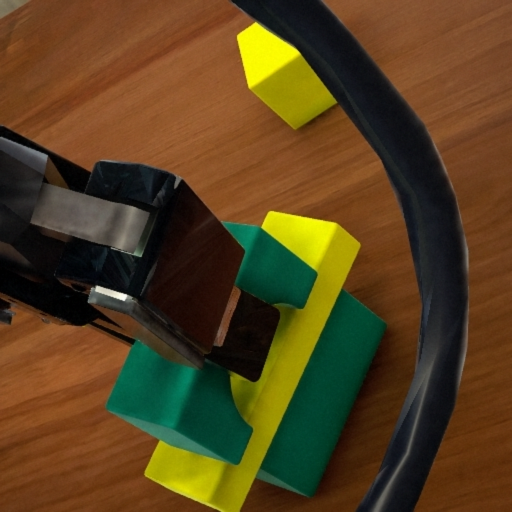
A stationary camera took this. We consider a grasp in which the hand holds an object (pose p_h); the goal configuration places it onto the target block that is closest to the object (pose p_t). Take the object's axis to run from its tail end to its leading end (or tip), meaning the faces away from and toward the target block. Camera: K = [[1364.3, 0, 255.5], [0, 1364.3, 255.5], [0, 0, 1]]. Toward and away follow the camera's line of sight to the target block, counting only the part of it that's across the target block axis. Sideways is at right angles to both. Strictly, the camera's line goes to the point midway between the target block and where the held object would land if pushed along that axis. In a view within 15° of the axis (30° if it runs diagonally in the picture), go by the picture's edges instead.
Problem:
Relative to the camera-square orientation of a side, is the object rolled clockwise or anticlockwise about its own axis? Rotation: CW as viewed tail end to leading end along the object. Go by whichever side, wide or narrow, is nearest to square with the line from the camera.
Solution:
Anticlockwise
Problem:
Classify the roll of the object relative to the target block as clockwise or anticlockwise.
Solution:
Anticlockwise
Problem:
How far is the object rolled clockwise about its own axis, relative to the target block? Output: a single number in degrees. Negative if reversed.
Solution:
-3
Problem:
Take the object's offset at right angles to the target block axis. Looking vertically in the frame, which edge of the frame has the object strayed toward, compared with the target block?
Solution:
The bottom edge
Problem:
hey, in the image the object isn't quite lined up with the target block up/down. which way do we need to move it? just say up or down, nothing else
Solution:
up
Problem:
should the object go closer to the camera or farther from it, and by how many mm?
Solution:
farther from the camera, 9 mm
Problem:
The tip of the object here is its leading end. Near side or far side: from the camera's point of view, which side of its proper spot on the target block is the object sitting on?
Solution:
Near side
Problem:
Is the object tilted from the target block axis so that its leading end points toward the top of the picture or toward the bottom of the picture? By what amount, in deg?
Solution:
0°
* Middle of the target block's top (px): [239, 348]
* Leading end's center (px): [245, 360]
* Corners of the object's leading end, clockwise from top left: [249, 262], [320, 272], [240, 467], [170, 446]
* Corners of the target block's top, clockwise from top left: [267, 208], [338, 221], [207, 503], [140, 474]
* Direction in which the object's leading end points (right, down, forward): [0.59, 0.45, 0.67]
